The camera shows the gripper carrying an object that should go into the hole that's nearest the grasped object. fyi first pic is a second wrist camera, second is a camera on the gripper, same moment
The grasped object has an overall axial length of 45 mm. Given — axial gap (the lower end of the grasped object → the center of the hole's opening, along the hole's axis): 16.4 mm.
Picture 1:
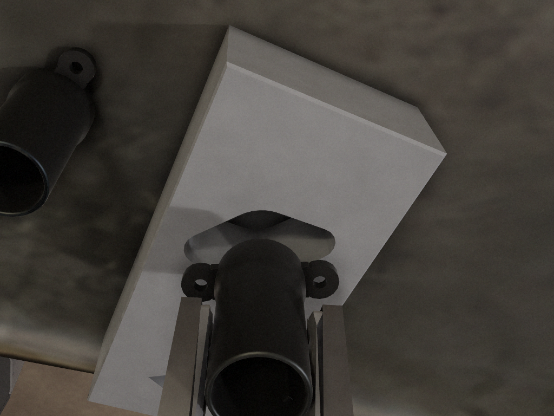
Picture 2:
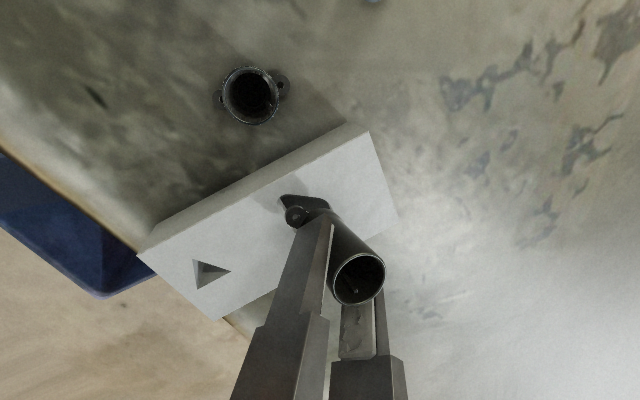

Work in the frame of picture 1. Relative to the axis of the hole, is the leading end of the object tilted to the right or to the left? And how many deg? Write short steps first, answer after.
Leading end at (260, 278)
30 mm back along its center line: (259, 348)
If it were straight, that would be at (263, 365)
The difference has a component of 3.6 px to the left
At about 4.49 px/mm, that's 3.6 / 4.49 = 0.8 mm
Its back end leans asin(0.8 / 30) = 2° that way, so its leading end points to the right
Answer: right, 2°
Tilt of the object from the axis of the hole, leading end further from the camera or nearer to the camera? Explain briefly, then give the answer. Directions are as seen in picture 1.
If it were straight, the object would be seen about 41° from end-on
It's seen about 31° from end-on
Its back end leans 41 - 31 = 10° nearer to the camera, so its leading end points further from the camera
Answer: further
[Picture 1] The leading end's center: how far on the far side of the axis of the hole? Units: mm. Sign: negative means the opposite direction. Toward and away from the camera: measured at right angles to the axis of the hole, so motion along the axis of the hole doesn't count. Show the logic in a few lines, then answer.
Picture 1: leading end at (260, 278), hole at (259, 246)
Picture 2: leading end at (319, 230), hole at (311, 217)
Let g be the gap along the axis, d the offset away from picture 1's camera, and s the offset to the right in picture 1
s ≈ -0.2 mm
In picture 1 it looks 8.4 mm out along the axis: 0.61 g + 0.79 d = 8.4
In picture 2 it looks 1.7 mm across the axis (right is positive): -0.85 d + 0.53 s = 1.7
Solving: g = 16.5 mm, d = -2.1 mm
Answer: -2.1
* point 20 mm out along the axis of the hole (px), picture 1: (261, 292)
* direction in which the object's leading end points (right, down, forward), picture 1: [-0.02, -0.41, 0.91]
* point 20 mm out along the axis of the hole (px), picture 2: (319, 237)
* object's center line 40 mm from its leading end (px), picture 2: (354, 273)
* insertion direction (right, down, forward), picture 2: [-0.23, -0.43, 0.87]
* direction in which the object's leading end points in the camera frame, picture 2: [-0.31, -0.28, 0.91]
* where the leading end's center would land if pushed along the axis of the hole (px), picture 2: (313, 214)
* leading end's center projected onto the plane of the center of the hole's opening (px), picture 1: (258, 241)
